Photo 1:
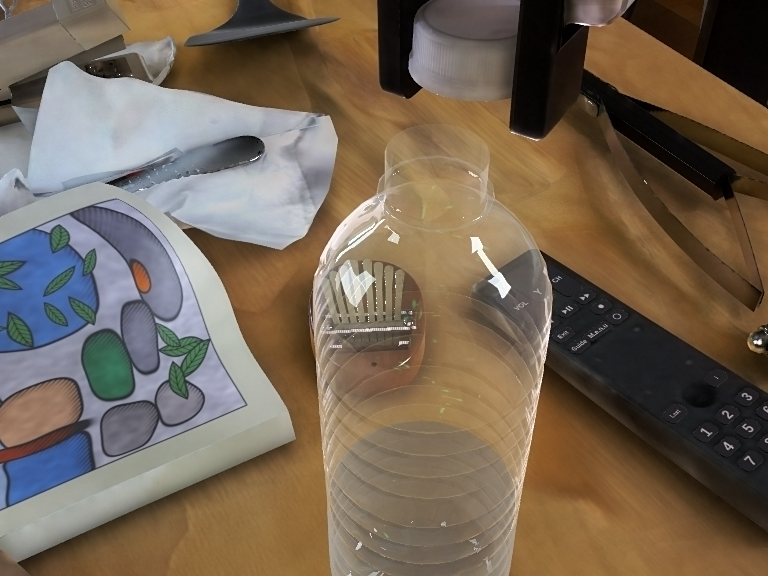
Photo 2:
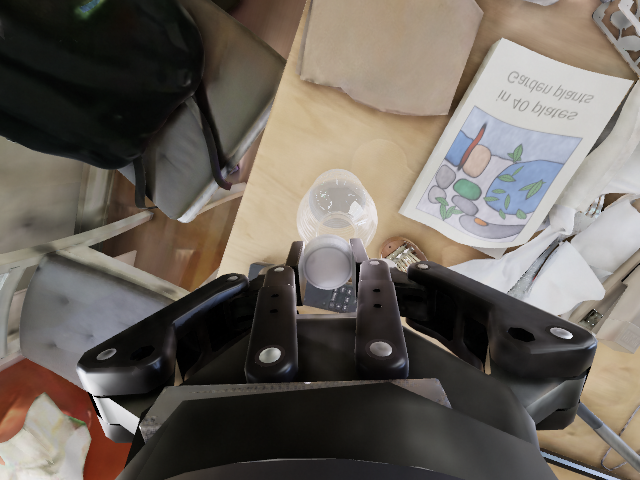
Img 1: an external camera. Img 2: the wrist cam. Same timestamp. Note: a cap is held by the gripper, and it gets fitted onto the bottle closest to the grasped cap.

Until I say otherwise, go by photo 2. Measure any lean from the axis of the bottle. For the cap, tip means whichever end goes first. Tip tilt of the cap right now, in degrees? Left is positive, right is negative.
+3°

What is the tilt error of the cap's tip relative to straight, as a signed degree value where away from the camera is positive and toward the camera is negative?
-4°

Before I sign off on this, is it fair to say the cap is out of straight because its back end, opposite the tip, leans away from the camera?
Yes

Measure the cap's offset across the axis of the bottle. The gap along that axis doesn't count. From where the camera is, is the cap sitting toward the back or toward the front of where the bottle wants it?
back

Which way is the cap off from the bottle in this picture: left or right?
left
